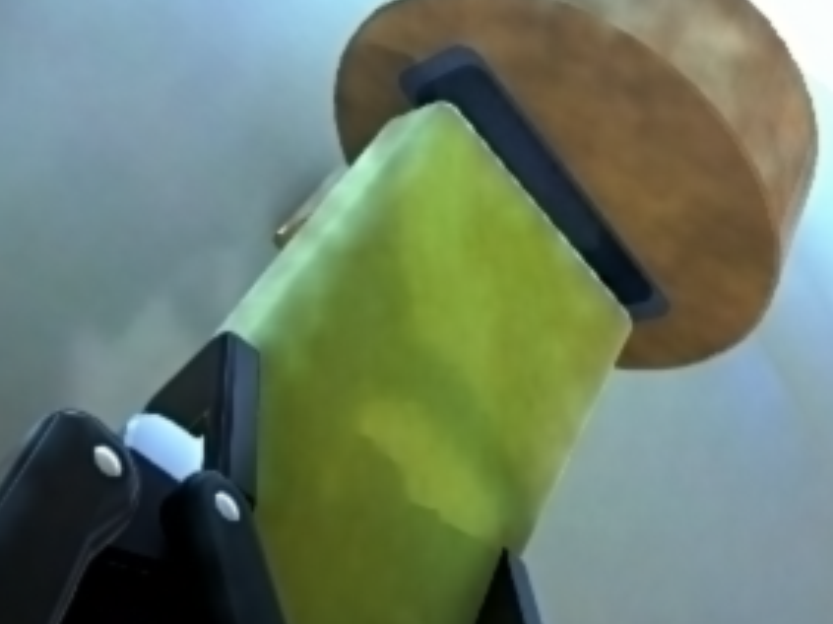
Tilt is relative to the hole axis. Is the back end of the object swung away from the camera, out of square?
Yes

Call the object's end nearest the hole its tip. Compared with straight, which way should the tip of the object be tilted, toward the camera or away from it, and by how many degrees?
Away from the camera, 4.9°
